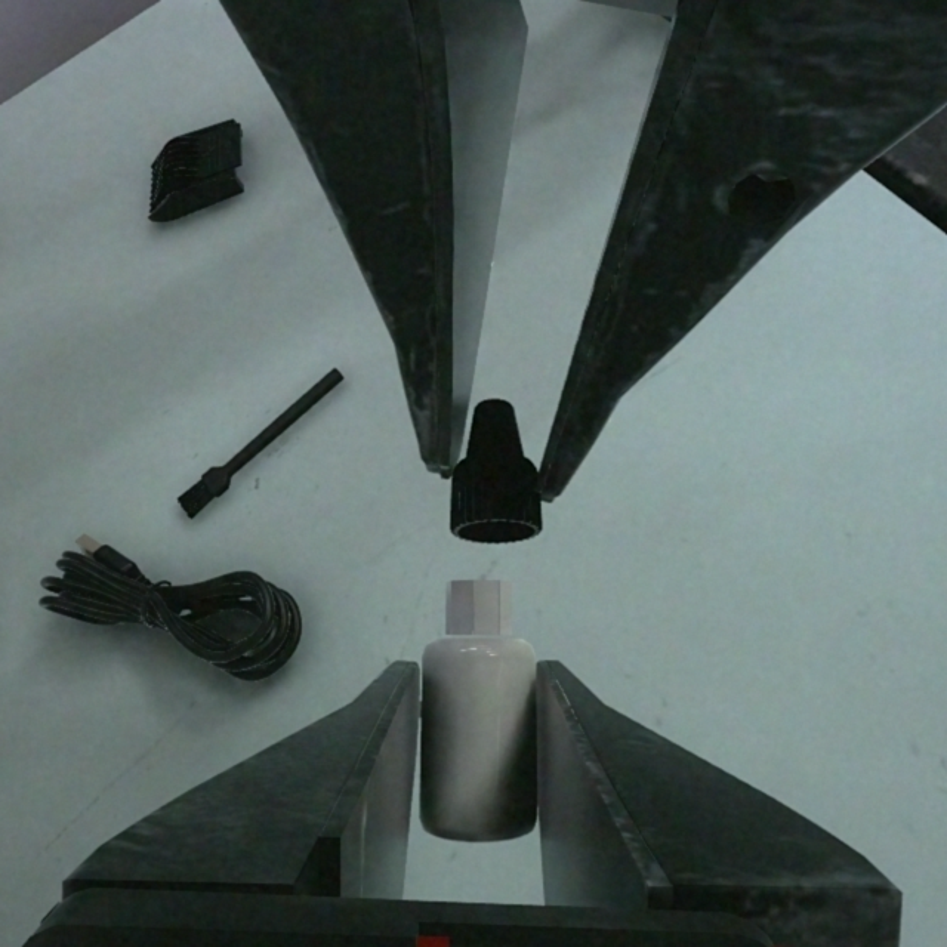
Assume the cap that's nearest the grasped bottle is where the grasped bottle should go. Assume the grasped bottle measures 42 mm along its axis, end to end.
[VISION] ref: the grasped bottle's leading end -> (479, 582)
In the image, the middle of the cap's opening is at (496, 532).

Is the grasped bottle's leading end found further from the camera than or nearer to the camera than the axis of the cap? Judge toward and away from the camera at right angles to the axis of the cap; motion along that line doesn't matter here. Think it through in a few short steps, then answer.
Leading end at (479, 582), cap at (496, 532)
Gap along the axis ≈ 6.5 mm
Pushed straight in, it lands at (478, 547)
Its miss has a component of 14.4 px further from the camera
Scale that way ≈ 1.54 px/mm
Offset = 14.4 / 1.54 = 9.4 mm
Answer: Further

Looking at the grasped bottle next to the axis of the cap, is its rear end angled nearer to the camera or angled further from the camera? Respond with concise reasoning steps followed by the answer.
If it were straight, the grasped bottle would be seen about 77° from end-on
It's seen about 86° from end-on
Its rear end leans 86 - 77 = 9° further from the camera, so its leading end points nearer to the camera
Answer: Further

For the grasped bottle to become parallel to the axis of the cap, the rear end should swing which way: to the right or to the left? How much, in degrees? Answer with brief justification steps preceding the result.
Leading end at (479, 582)
30 mm back along its center line: (478, 758)
If it were straight, that would be at (480, 759)
The difference has a component of 2.4 px to the left
At about 5.92 px/mm, that's 2.4 / 5.92 = 0.4 mm
Its rear end leans asin(0.4 / 30) = 1° that way, so its leading end points to the right
Answer: Right, 1 degree
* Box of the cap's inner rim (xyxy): [457, 520, 535, 542]
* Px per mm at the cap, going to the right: 5.8
